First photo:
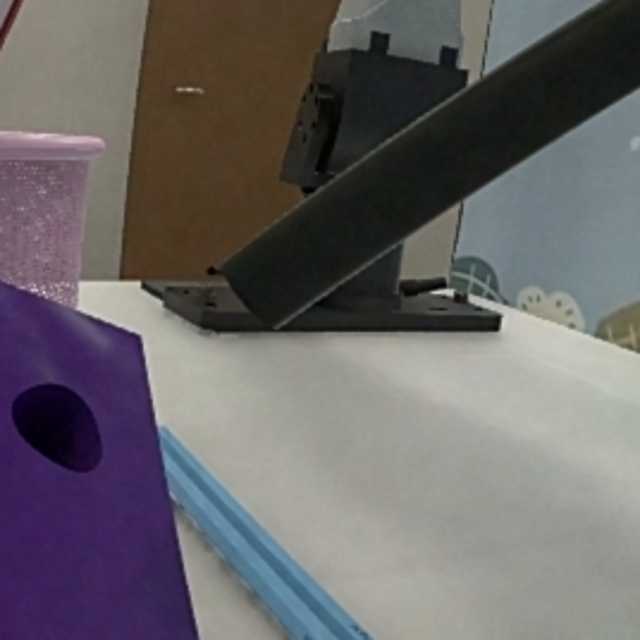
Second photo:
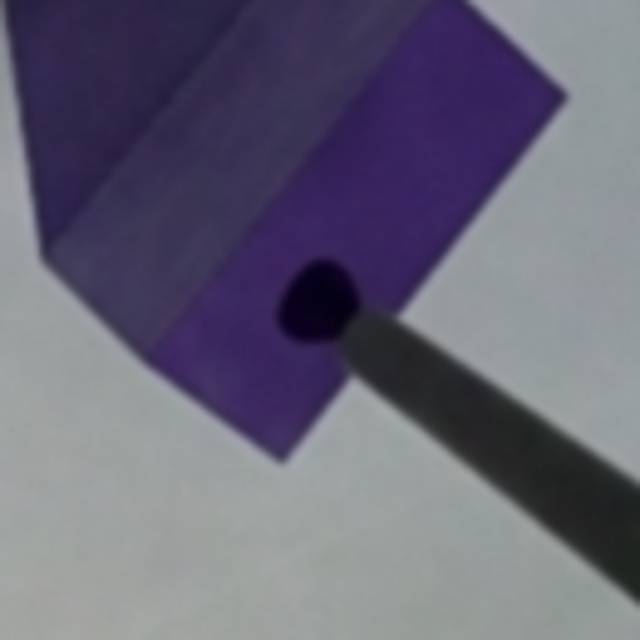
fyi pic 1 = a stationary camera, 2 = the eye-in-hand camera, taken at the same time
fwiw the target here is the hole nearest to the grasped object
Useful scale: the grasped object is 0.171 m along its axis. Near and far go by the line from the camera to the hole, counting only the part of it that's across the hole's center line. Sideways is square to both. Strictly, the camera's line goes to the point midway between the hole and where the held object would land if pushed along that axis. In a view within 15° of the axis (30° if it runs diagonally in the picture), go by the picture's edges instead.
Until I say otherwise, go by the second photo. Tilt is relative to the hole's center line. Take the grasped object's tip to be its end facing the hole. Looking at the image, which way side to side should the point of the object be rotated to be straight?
Left
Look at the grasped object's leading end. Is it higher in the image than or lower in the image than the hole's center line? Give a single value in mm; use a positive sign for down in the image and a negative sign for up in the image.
-3.2
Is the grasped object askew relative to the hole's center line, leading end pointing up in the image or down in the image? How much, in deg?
down, 6°
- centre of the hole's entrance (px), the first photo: [59, 425]
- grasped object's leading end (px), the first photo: [252, 290]
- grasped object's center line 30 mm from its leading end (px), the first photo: [562, 78]
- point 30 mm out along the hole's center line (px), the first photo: [274, 206]
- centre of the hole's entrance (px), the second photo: [320, 303]
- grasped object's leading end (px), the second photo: [371, 343]
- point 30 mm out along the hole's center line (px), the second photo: [438, 393]
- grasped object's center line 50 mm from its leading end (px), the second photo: [570, 490]
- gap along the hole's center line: 22.2 mm
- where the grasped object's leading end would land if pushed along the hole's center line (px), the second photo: [289, 281]
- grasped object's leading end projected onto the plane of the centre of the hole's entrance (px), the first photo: [102, 436]
